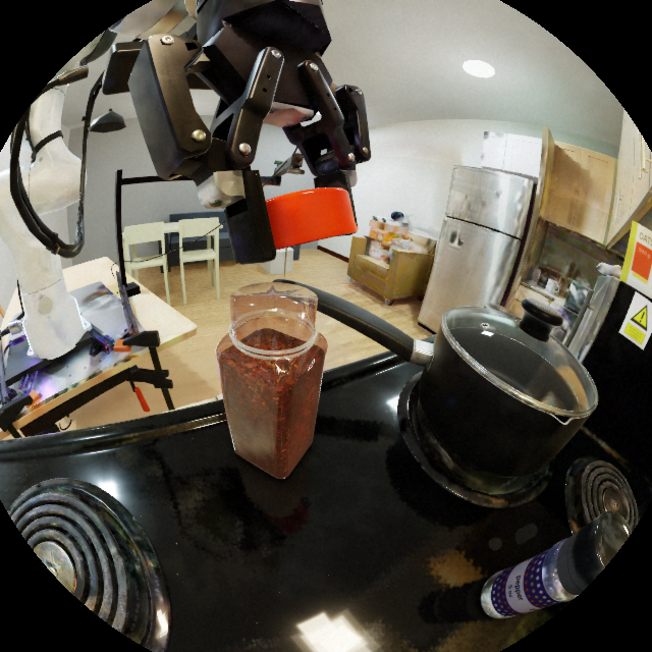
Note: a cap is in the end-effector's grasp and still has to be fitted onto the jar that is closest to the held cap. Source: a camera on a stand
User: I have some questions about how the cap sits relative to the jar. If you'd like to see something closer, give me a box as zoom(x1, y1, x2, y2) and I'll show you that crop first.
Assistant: zoom(190, 110, 460, 380)
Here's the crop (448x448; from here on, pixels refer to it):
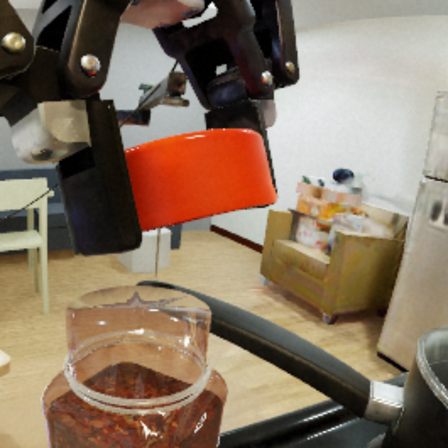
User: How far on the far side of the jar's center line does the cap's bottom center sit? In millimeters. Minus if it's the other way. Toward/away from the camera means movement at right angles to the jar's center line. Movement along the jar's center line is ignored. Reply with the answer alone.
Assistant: -7.0
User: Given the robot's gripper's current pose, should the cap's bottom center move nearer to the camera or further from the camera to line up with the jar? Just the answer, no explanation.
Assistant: further
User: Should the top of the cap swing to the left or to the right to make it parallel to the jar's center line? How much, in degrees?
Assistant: 18 degrees right
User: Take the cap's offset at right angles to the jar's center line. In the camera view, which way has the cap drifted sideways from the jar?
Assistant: To the right
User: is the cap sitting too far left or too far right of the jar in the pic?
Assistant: too far right
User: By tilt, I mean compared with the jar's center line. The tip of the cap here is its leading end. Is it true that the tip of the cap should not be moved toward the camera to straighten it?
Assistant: Yes
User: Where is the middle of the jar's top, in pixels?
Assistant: (139, 308)
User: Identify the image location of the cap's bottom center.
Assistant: (187, 221)
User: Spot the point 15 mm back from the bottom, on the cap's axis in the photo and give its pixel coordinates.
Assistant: (175, 174)
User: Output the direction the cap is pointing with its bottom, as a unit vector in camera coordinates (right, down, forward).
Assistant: [0.22, 0.92, 0.32]
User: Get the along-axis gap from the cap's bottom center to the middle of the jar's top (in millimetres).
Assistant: 32.4
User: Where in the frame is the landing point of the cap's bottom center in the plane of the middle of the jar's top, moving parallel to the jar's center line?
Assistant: (178, 319)
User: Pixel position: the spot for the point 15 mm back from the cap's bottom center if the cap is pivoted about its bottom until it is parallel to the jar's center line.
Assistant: (192, 173)
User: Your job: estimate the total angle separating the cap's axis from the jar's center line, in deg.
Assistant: 22
